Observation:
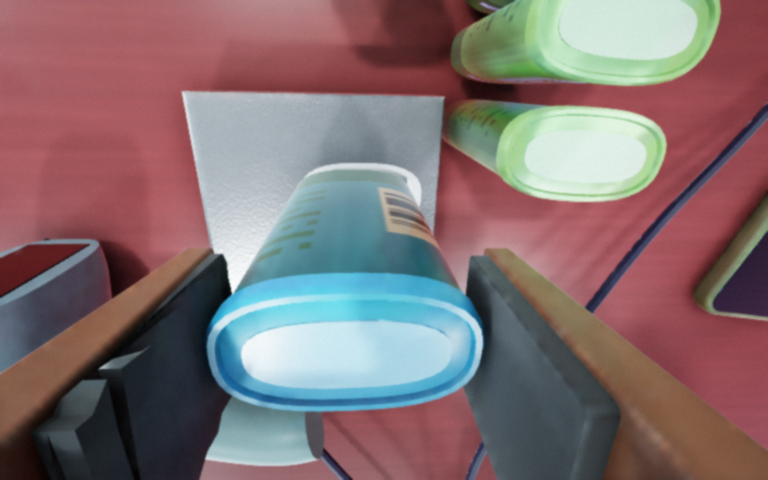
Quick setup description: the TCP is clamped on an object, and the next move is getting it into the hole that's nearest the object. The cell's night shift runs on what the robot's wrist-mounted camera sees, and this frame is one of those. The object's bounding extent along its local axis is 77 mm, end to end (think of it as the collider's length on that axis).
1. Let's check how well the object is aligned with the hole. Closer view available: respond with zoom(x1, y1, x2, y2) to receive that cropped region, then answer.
zoom(170, 50, 530, 410)
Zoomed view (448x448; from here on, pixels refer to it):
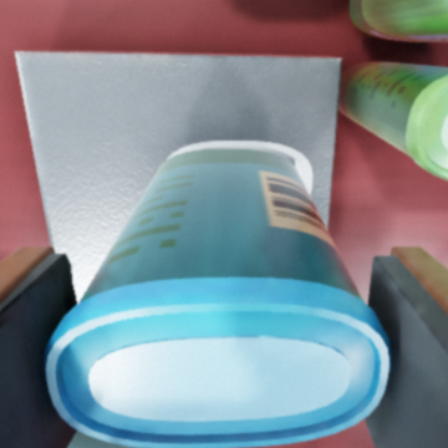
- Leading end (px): (228, 187)
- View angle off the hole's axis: 16 degrees
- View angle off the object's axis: 17 degrees
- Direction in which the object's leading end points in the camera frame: [-0.07, -0.39, 0.92]
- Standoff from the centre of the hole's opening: 16.7 mm
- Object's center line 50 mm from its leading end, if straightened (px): (224, 273)
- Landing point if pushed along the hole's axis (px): (229, 171)
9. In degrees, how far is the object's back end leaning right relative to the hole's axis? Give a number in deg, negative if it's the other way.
0
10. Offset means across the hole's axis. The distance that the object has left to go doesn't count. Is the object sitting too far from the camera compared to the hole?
No
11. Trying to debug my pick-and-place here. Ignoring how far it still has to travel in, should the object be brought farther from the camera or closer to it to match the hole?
Farther
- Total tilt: 0 degrees
